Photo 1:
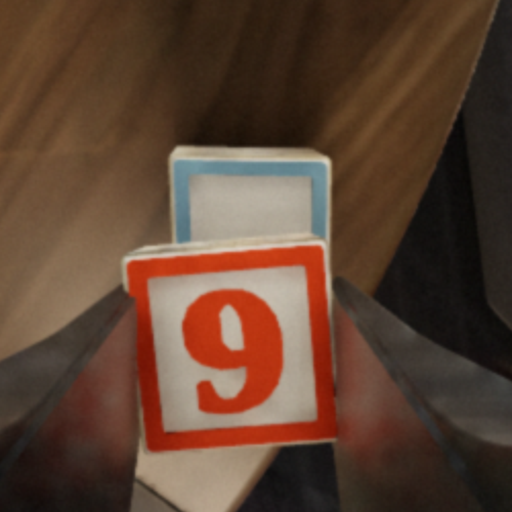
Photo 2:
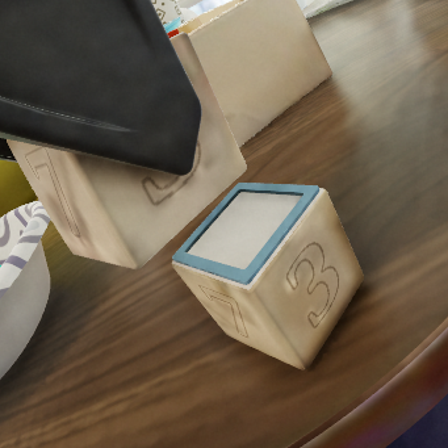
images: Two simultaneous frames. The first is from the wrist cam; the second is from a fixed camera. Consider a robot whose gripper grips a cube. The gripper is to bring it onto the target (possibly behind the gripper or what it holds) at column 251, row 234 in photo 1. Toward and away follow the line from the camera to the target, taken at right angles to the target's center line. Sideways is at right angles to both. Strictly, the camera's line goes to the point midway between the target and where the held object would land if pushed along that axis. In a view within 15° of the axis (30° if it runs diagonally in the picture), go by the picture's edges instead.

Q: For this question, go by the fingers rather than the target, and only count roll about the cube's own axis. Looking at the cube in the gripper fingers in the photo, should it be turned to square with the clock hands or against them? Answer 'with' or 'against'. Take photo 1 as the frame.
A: with
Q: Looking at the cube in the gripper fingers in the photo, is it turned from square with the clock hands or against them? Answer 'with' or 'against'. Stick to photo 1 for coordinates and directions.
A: against
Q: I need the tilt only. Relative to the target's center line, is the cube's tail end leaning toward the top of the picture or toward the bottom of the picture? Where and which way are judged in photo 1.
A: up
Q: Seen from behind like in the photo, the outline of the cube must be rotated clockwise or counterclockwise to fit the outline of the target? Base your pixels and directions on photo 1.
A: clockwise
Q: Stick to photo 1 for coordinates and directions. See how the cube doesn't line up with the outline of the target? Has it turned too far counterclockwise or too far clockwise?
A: counterclockwise
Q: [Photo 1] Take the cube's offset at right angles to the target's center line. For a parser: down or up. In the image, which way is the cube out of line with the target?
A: down
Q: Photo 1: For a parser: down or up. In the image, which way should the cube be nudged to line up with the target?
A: up
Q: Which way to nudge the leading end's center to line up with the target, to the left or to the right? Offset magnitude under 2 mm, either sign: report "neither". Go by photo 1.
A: right
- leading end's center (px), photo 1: (235, 324)
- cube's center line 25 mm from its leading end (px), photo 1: (233, 353)
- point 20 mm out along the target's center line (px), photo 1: (253, 257)
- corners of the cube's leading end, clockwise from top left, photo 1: (142, 246), (312, 230), (326, 401), (160, 414)
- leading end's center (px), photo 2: (155, 214)
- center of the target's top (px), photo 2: (241, 223)
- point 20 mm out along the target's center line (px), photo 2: (191, 151)
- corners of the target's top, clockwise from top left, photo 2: (238, 182), (323, 183), (245, 283), (167, 259)
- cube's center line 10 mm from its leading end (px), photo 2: (129, 172)
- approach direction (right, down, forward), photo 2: [0.47, 0.72, 0.51]
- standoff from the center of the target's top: 15 mm
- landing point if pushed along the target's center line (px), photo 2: (195, 264)
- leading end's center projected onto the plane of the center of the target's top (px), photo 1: (235, 302)
